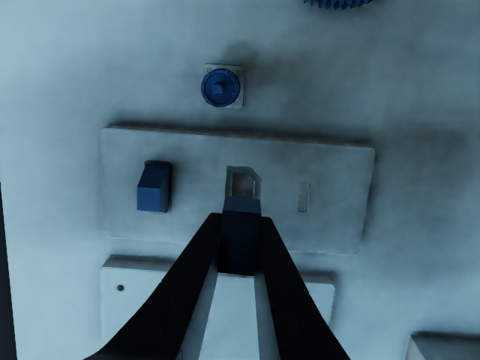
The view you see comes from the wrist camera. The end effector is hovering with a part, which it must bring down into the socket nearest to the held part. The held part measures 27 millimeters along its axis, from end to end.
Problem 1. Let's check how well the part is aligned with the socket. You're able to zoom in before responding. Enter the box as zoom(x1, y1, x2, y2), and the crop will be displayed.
zoom(170, 140, 320, 290)
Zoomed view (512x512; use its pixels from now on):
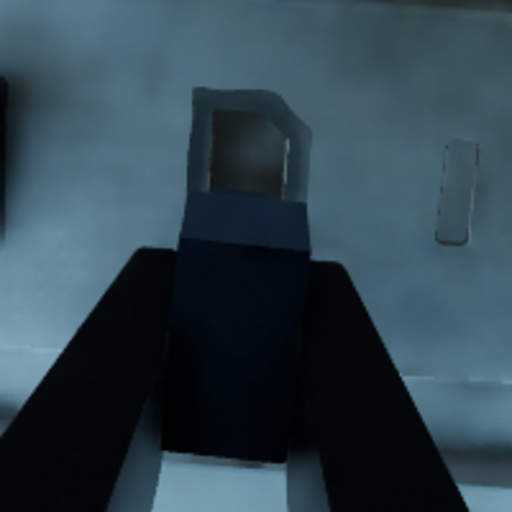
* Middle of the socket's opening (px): (246, 180)
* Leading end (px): (239, 262)
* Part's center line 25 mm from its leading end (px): (233, 345)
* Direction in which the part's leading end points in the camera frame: [0.03, -0.22, 0.98]
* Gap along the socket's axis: 25 mm
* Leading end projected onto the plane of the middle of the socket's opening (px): (244, 194)
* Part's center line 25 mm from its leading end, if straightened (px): (233, 358)

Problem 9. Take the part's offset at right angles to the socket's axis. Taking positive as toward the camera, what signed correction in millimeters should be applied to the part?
+2 mm

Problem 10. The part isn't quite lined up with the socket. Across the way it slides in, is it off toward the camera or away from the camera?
away

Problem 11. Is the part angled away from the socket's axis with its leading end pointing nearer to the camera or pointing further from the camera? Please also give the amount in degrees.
Further, 3°

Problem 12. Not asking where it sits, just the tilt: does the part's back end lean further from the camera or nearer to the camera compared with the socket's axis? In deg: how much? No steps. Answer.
Nearer, 3°
